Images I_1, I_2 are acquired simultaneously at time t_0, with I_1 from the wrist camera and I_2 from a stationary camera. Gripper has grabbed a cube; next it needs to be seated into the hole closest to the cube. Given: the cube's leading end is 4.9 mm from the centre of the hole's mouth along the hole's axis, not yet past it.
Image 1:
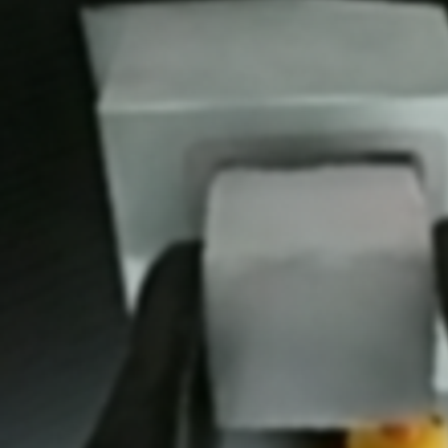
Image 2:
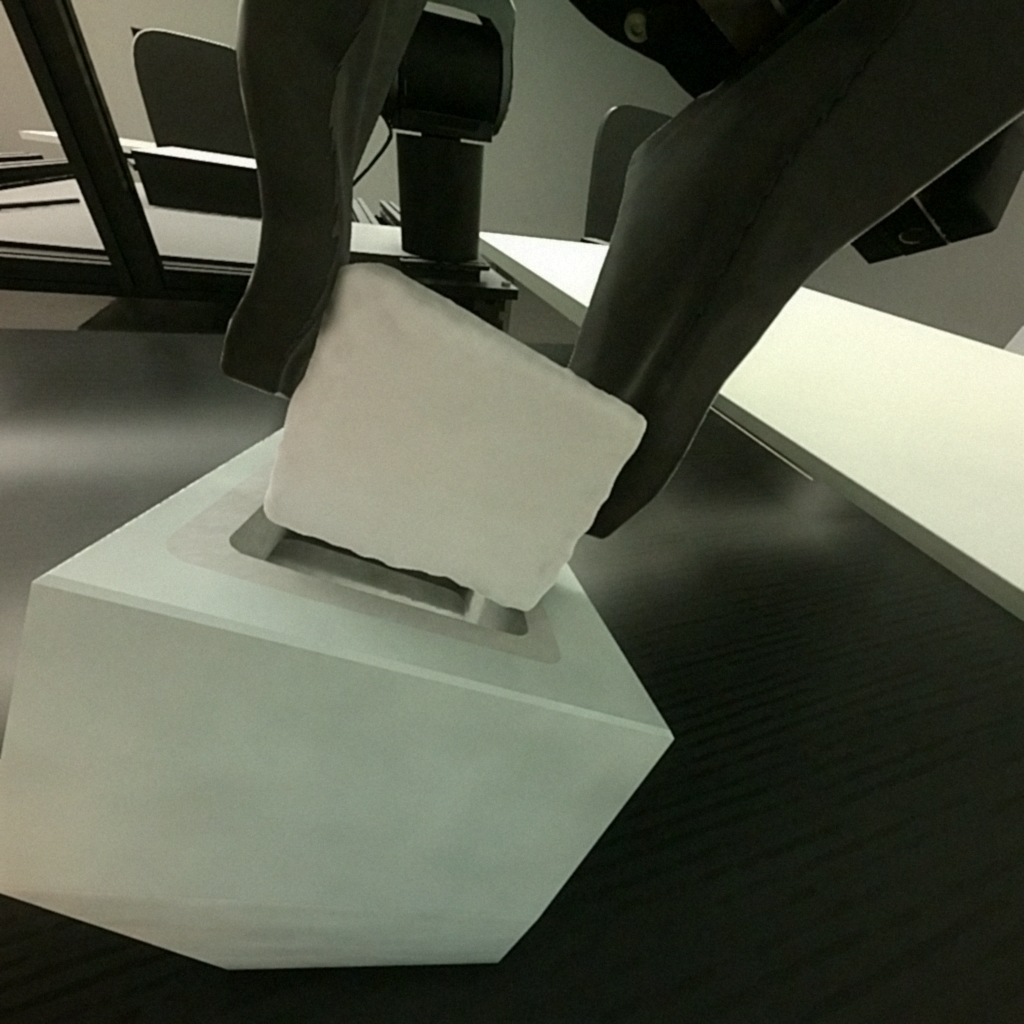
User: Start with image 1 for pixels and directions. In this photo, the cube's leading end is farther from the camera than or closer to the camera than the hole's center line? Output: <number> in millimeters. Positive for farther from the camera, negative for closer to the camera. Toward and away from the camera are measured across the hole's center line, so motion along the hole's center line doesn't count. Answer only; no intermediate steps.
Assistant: -1.8
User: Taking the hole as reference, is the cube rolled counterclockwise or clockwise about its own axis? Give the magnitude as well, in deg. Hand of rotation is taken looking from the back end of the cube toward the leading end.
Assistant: clockwise, 1 deg
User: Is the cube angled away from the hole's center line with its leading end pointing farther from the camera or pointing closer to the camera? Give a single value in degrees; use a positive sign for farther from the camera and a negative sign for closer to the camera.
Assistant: 7
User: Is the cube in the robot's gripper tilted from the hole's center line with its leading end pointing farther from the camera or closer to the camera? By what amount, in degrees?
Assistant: farther, 7 deg
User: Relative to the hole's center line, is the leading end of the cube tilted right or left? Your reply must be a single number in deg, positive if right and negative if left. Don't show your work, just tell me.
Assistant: 0
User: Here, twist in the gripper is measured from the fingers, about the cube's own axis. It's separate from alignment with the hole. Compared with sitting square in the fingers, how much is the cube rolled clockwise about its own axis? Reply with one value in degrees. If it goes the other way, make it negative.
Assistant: 7
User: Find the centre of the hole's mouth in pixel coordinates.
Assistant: (318, 241)
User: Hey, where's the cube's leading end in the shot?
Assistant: (314, 250)
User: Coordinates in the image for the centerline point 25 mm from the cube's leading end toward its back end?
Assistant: (317, 335)
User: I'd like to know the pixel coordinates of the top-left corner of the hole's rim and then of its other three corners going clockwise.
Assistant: (204, 158), (424, 148), (421, 317), (221, 325)
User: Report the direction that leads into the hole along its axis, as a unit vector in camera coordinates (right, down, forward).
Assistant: [-0.02, -0.47, 0.88]
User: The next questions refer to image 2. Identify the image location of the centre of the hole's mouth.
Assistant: (404, 534)
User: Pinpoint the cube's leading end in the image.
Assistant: (421, 513)
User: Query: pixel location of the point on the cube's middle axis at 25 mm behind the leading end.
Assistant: (499, 351)
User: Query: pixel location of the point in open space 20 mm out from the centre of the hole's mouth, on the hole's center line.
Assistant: (458, 413)
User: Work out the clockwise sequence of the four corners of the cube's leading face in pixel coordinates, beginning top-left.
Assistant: (334, 429), (510, 504), (537, 624), (249, 528)
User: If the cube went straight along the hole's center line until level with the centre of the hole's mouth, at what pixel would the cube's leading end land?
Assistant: (409, 541)
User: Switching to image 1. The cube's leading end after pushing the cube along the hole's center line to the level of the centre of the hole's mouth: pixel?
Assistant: (313, 233)
